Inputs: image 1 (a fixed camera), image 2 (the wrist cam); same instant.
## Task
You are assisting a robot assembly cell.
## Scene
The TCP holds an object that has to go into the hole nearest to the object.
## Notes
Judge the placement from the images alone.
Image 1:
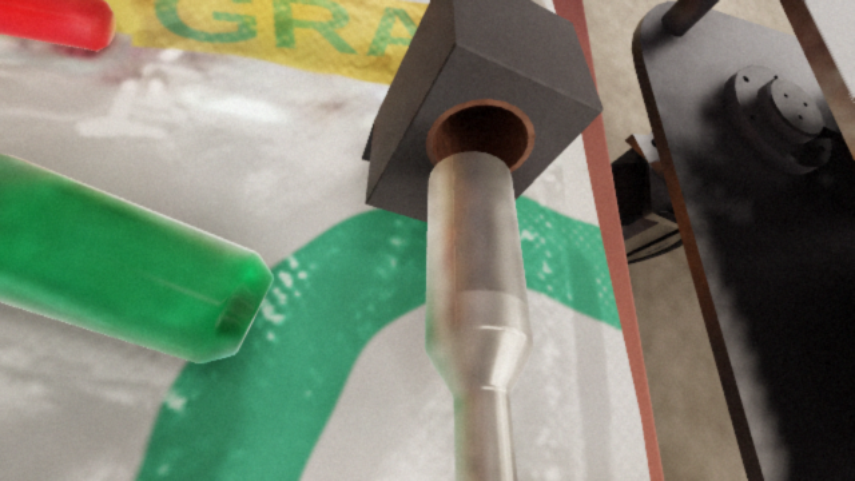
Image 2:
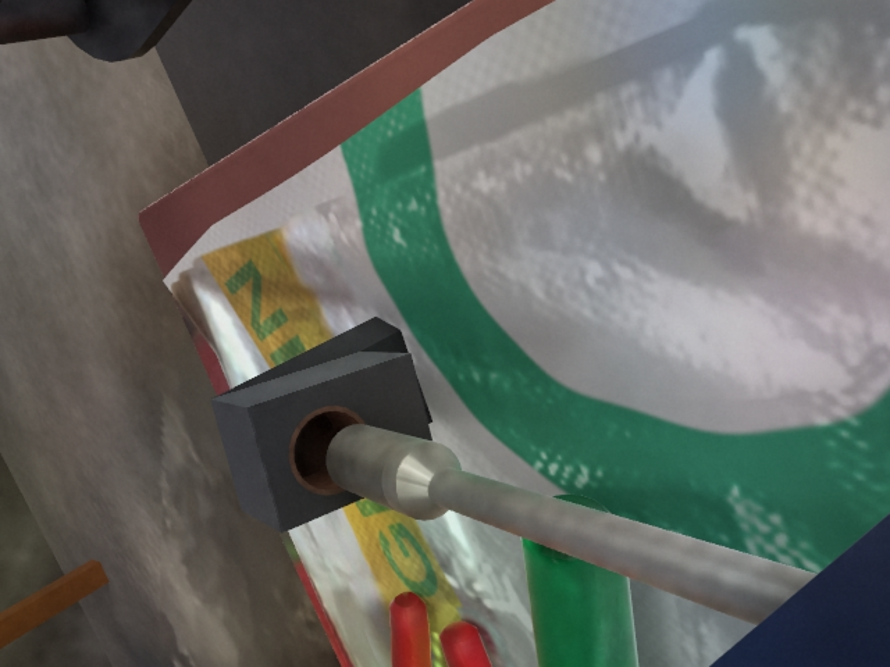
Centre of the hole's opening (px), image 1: (479, 145)
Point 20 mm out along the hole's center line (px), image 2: (365, 460)
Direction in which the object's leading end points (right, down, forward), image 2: [-0.51, -0.02, 0.86]
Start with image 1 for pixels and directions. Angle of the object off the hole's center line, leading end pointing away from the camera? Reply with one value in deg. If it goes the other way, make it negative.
1
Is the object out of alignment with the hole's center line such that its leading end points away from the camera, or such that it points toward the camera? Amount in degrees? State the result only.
Away, 1°
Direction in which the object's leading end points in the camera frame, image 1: [0.01, -0.80, 0.60]
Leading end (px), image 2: (356, 457)
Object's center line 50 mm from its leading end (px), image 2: (462, 494)
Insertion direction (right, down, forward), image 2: [-0.52, 0.01, 0.85]
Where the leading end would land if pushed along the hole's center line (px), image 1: (467, 150)
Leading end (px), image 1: (469, 181)
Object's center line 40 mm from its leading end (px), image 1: (481, 374)
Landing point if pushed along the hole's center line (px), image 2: (341, 452)
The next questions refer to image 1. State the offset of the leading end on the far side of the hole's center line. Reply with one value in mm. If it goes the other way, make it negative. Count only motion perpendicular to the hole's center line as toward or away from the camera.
1.2
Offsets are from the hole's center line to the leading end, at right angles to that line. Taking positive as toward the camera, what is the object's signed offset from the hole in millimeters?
-1.2 mm
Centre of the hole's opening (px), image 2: (331, 450)
